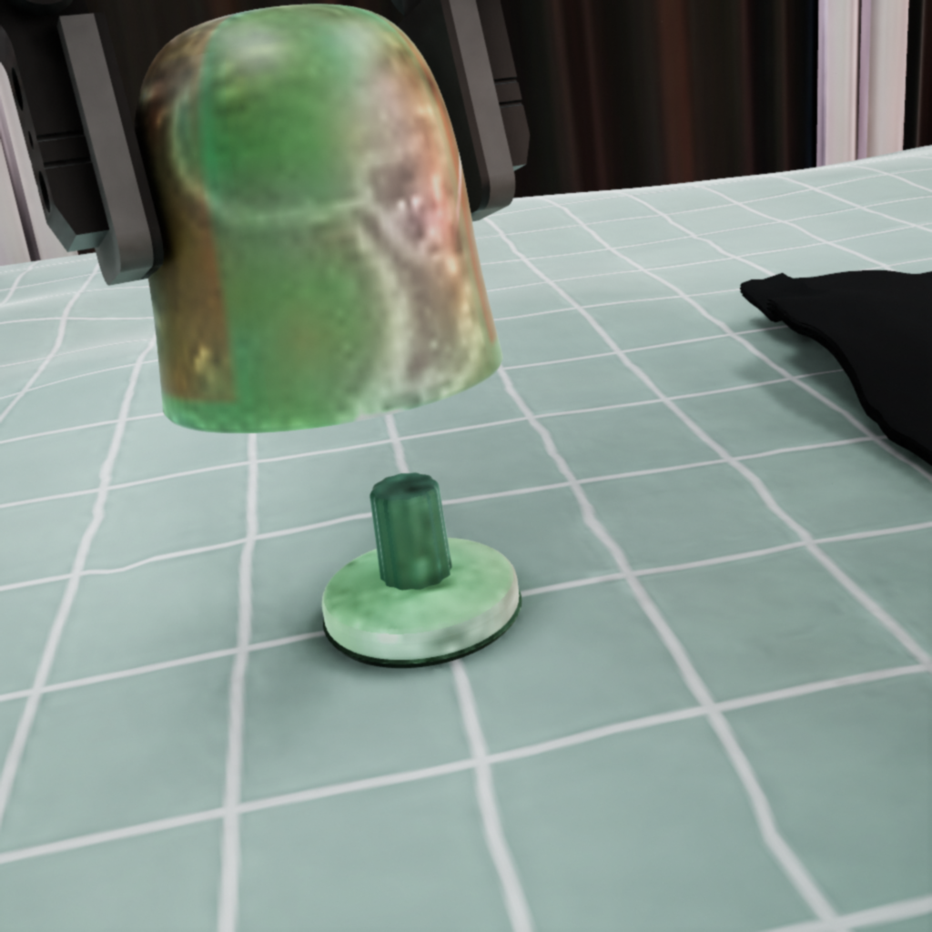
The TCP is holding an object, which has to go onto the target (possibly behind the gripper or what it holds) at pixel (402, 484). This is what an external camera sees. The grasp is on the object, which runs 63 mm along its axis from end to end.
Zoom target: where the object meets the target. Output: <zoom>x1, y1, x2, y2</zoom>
<zoom>0, 120, 560, 680</zoom>
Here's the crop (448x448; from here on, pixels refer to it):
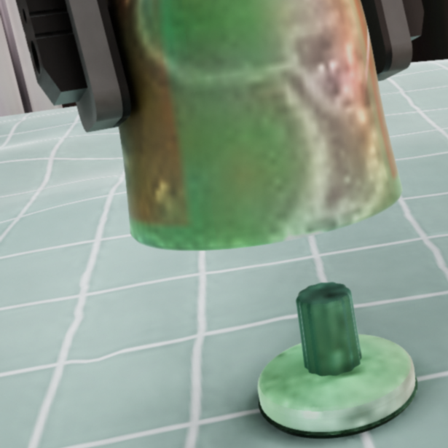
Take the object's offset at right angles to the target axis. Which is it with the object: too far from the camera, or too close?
Too close to the camera, 2.6 mm.
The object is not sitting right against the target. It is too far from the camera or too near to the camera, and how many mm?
Too near to the camera, by 2.6 mm.
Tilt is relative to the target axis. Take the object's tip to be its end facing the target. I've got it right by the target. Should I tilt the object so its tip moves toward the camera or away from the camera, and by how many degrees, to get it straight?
Tip away from the camera, 6°
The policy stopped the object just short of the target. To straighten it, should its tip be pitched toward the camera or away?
Its tip should be pitched away from the camera.
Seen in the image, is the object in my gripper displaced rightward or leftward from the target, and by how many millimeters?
Leftward, 9.3 mm
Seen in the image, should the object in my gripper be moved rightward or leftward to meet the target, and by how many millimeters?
Rightward, 9.3 mm
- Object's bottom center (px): [268, 211]
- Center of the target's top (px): [322, 291]
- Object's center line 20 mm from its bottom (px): [253, 122]
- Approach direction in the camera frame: [0.11, 0.91, 0.40]
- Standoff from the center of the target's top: 22.5 mm
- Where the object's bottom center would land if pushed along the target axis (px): [283, 302]
